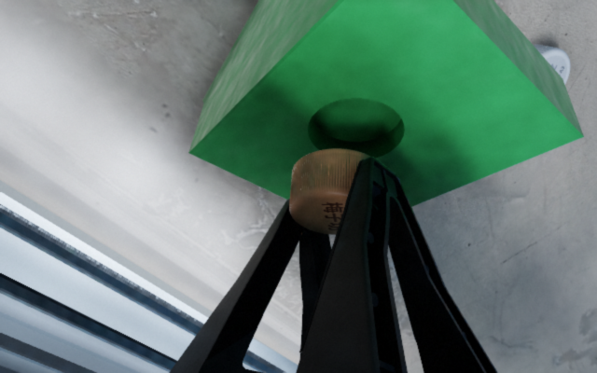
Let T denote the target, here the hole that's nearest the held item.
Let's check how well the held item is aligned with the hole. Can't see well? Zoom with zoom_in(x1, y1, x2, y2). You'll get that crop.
zoom_in(230, 30, 450, 250)
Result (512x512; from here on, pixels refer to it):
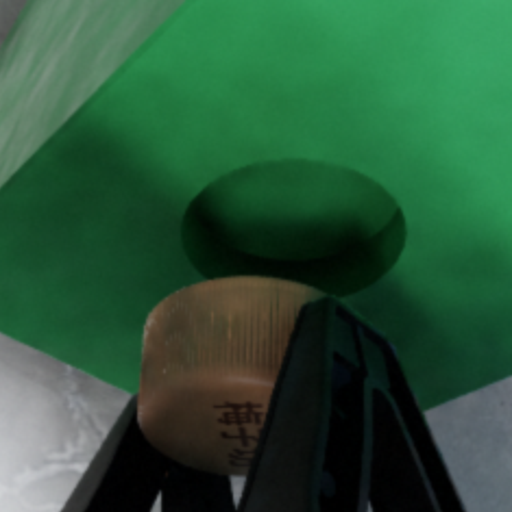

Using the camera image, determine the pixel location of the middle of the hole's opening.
(291, 239)

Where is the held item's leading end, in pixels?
(250, 338)

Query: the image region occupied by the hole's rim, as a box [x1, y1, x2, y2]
[180, 158, 406, 305]

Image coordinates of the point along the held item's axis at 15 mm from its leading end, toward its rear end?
(248, 434)

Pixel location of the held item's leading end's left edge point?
(144, 336)

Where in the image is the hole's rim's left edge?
(180, 236)

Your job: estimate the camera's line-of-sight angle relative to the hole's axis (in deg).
50°

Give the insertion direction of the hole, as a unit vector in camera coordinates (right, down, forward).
[0.10, -0.84, 0.53]

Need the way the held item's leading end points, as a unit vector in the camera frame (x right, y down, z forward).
[0.08, -0.86, 0.51]

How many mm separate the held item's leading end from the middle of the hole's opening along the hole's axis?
15.3 mm

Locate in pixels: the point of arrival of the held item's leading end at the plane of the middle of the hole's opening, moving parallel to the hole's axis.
(255, 254)

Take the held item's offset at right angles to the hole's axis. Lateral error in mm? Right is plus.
-5.1 mm

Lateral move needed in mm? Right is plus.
5.1 mm

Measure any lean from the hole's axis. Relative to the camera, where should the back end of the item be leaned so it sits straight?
Toward the camera

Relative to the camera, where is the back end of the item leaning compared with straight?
Away from the camera

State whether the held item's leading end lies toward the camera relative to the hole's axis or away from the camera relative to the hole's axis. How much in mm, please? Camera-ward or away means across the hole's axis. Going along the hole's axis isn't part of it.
away, 3.6 mm

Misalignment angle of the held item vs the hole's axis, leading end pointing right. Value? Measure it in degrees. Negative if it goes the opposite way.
-1

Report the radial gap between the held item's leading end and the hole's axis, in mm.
6.3 mm

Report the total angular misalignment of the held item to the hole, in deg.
2°
